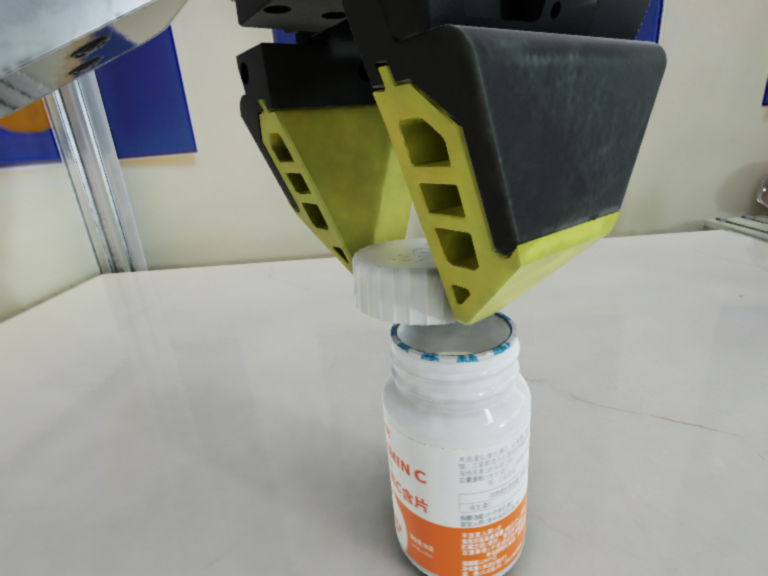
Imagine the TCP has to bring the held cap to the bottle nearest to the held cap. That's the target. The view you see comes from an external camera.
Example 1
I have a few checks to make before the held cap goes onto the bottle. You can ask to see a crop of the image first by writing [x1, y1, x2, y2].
[280, 190, 540, 450]
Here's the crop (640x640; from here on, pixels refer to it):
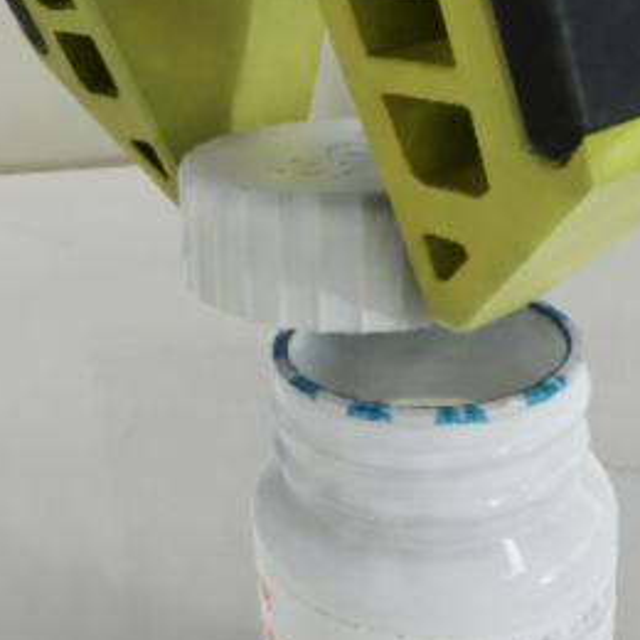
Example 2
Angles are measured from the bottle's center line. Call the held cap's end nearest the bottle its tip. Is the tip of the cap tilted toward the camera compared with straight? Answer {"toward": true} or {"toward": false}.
{"toward": true}
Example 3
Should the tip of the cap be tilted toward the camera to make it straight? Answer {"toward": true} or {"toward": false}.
{"toward": false}
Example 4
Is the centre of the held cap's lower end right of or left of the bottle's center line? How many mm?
left, 8.3 mm
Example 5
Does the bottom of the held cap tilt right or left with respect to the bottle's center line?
left
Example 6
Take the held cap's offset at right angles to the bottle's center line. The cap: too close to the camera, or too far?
Too far
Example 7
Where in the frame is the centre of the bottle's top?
(424,337)
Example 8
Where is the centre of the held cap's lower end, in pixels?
(351,269)
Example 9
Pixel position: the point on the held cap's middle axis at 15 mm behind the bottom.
(350,152)
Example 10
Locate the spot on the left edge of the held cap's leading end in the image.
(185,270)
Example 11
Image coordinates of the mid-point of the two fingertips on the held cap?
(357,281)
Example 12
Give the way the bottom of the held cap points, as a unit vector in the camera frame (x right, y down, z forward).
[0.04, 0.95, 0.30]
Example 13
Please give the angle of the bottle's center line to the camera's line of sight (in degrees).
64°
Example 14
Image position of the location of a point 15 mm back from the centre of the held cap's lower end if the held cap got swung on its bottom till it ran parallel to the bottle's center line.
(345,154)
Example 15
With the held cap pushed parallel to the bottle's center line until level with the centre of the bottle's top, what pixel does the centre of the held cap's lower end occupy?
(353,299)
